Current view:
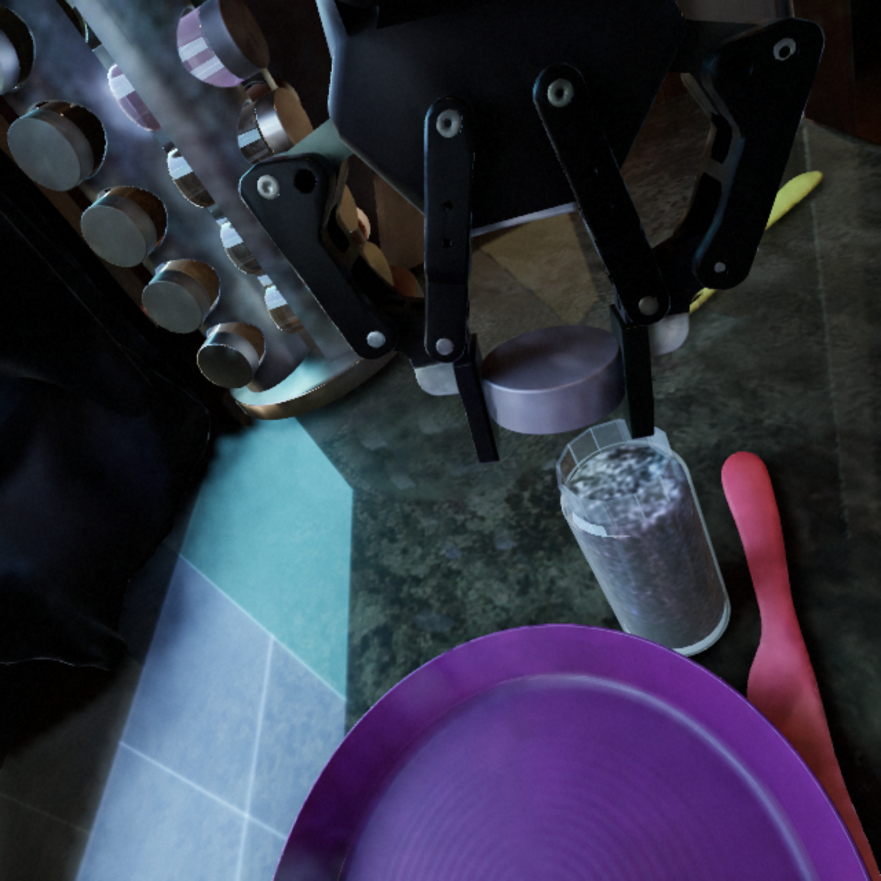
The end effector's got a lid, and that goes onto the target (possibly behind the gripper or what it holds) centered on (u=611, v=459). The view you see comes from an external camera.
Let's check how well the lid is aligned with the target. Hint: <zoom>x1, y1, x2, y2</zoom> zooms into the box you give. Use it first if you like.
<zoom>480, 280, 780, 580</zoom>
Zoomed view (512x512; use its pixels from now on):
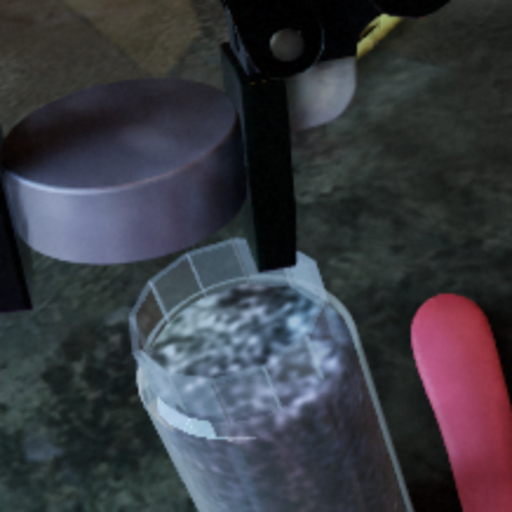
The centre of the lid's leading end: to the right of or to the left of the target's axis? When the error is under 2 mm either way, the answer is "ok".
Left
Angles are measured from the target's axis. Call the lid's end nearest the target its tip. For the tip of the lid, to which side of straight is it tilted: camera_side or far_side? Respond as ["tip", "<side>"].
["tip", "camera_side"]
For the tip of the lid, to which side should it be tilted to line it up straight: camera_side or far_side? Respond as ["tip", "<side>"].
["tip", "far_side"]
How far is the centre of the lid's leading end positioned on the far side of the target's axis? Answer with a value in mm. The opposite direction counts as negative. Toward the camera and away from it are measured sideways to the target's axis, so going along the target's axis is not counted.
13.3
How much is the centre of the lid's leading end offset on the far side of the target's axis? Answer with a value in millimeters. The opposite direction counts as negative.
13.3
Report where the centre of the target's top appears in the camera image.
[223, 306]
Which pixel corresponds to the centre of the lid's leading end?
[128, 200]
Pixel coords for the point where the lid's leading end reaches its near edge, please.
[154, 259]
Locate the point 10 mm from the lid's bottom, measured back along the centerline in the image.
[120, 153]
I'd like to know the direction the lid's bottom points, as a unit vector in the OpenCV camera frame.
[0.24, 0.82, 0.51]
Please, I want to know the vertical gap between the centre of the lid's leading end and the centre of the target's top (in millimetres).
21.3
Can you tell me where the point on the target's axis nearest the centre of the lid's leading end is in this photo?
[188, 224]
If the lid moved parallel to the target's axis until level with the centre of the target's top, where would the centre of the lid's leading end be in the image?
[164, 279]
